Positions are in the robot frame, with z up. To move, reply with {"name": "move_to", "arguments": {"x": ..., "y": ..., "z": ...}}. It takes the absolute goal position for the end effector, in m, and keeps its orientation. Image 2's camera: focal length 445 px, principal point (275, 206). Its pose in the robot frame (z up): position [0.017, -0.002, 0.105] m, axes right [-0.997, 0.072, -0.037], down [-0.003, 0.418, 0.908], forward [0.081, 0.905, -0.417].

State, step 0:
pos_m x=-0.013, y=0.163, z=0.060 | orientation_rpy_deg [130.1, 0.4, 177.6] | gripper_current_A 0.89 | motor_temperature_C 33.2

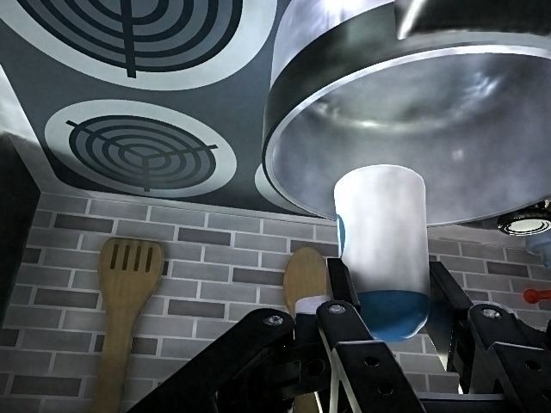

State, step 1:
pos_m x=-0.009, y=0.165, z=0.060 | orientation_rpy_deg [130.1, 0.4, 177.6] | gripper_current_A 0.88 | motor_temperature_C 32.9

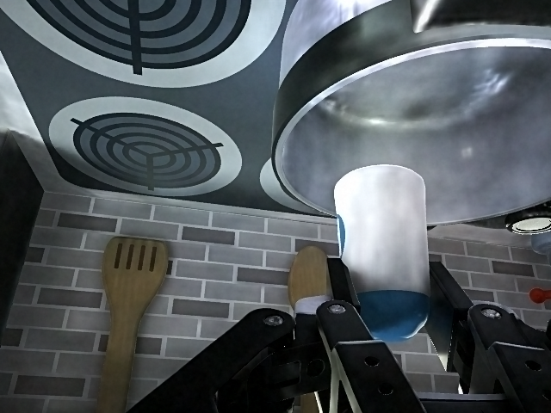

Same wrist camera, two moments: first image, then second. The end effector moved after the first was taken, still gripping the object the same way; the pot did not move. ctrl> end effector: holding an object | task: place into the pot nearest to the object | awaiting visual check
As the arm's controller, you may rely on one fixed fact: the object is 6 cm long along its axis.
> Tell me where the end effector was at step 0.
x=-0.013, y=0.163, z=0.060
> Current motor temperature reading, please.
32.9 C
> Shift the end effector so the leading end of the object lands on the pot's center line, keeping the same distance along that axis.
{"name": "move_to", "arguments": {"x": -0.030, "y": 0.153, "z": 0.060}}
